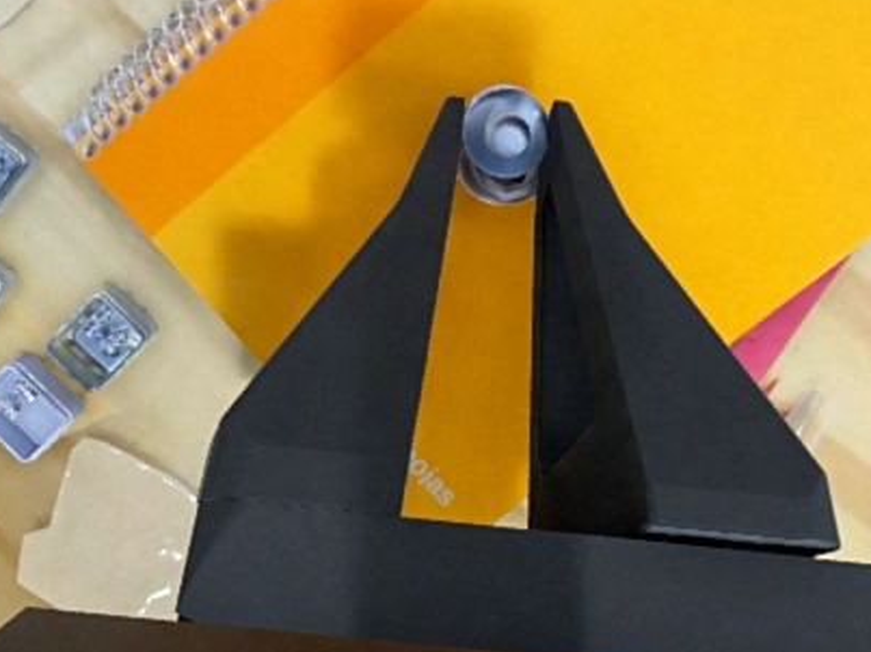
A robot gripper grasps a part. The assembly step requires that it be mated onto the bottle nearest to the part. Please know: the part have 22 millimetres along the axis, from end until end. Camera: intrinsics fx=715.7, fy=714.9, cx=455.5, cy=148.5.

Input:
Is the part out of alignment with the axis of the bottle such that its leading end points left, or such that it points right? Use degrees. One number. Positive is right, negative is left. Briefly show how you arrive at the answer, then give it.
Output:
Leading end at [503, 129]
20 mm back along its center line: [511, 136]
If it were straight, that would be at [506, 138]
The difference has a component of 4.3 px right
At about 6.14 px/mm, that's 4.3 / 6.14 = 0.7 mm
Its back end leans asin(0.7 / 20) = 2° that way, so its leading end points left
Final answer: -2
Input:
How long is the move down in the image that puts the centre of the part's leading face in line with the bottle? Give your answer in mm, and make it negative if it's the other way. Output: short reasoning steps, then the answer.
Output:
Leading end at [503, 129], bottle at [508, 168]
Gap along the axis ≈ 1.8 mm
Pushed straight on, it lands at [503, 129]
Its miss has a component of 39.0 px up in the image
Scale that way ≈ 5.13 px/mm
Offset = 39.0 / 5.13 = 7.6 mm
Final answer: 7.6
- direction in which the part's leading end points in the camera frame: [0.01, -0.08, 1.00]
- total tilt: 2°
